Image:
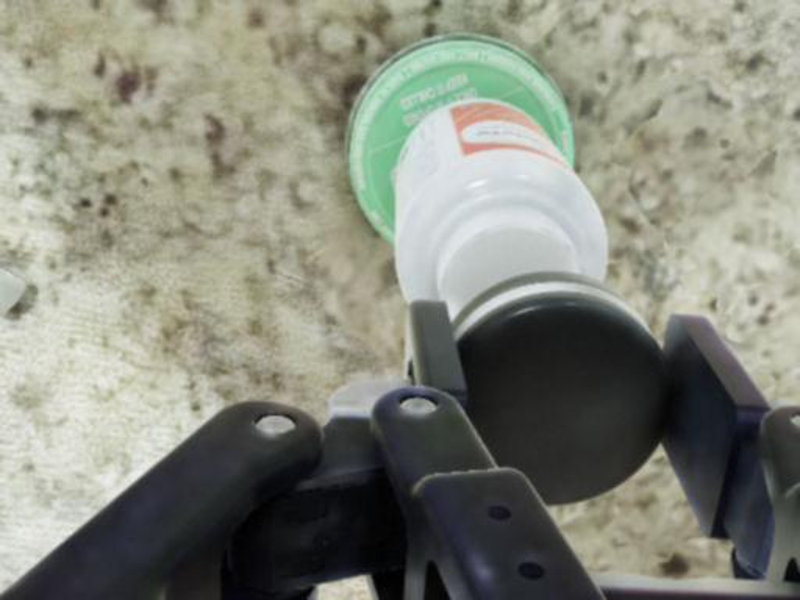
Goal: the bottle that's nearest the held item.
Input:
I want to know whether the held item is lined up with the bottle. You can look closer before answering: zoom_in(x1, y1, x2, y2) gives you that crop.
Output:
zoom_in(340, 170, 690, 520)
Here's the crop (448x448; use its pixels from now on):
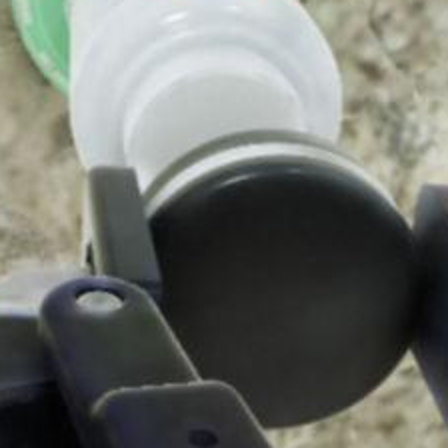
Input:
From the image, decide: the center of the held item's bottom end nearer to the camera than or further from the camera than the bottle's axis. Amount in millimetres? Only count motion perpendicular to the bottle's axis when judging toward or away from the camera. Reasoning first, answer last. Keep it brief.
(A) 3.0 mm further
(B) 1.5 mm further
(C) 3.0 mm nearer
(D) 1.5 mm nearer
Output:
Leading end at [260, 258], bottle at [221, 158]
Gap along the axis ≈ 32.9 mm
Pushed straight on, it lands at [231, 173]
Its miss has a component of 16.8 px further from the camera
Scale that way ≈ 5.54 px/mm
Offset = 16.8 / 5.54 = 3.0 mm
Answer: A
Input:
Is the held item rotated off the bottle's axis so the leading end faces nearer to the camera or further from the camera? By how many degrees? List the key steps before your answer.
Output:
If it were straight, the held item would be seen about 27° from end-on
It's seen about 28° from end-on
Its back end leans 28 - 27 = 1° further from the camera, so its leading end points nearer to the camera
Answer: nearer, 1 deg
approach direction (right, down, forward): [-0.01, -0.36, 0.93]
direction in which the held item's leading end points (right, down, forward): [-0.01, -0.38, 0.92]
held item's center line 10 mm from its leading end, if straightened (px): [271, 290]
